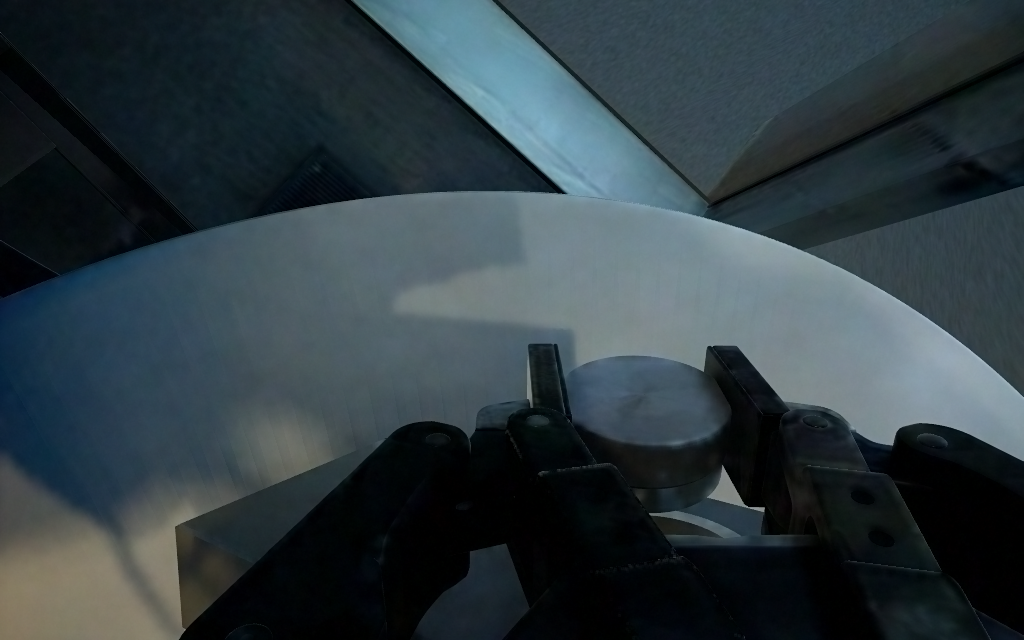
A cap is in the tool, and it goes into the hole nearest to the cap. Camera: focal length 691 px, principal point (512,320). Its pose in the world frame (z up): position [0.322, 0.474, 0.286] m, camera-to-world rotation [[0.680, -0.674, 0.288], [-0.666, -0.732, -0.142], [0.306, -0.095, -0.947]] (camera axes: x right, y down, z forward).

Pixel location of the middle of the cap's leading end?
(638,459)

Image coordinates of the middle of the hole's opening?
(657,555)

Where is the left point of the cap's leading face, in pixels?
(559,450)

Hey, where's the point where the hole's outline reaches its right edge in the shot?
(747,566)

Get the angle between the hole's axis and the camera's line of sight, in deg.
61.4 deg

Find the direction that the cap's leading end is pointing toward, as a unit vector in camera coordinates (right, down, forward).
[0.02, 0.91, 0.42]

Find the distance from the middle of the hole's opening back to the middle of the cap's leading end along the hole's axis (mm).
22 mm

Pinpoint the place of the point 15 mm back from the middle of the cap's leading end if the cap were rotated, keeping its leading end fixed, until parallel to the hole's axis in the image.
(642,398)

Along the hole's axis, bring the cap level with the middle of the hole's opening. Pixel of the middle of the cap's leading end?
(633,545)

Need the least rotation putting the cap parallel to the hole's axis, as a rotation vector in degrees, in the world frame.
[-8, 10, -7]

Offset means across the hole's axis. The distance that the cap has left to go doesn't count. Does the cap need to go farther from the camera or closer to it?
Closer to the camera, by 3 mm.

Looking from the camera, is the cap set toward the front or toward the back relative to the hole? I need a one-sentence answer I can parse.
It is set toward the back.

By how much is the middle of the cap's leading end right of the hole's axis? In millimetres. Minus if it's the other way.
-6

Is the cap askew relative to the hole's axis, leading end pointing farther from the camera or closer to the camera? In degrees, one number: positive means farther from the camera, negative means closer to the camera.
14.2

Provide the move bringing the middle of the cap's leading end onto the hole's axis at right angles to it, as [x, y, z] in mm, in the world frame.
[1.5, -3.4, 5.5]

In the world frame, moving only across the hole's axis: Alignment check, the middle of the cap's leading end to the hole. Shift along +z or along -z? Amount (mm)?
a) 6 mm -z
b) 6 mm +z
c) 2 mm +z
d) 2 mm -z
b

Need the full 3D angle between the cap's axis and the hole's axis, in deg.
14.2 deg
